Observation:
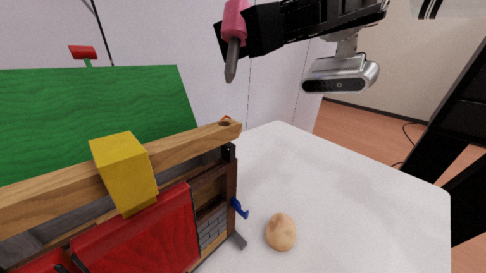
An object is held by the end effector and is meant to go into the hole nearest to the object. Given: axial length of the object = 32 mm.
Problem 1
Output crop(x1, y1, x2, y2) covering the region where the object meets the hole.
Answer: crop(150, 0, 330, 180)
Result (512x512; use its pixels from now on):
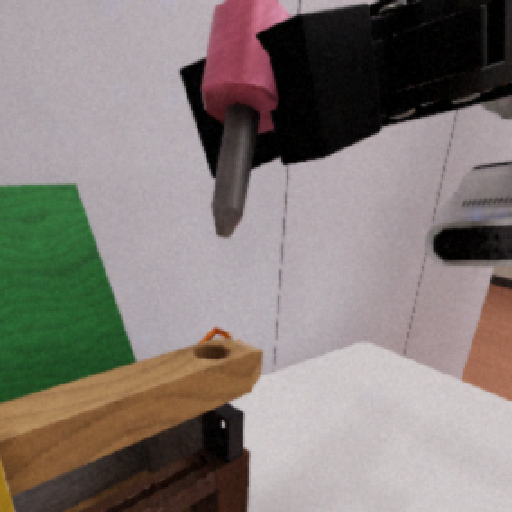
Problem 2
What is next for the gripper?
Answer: Tilt the object's top 10° left and 24° closer to the camera, pivoting on its leading end. Shift the object 2.0 mm left. Then guide it straight in.
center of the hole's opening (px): (211, 351)
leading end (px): (223, 237)
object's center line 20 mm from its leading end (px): (244, 106)
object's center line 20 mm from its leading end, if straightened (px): (223, 84)
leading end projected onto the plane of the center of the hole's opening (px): (222, 352)
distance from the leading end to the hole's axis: 2.0 mm
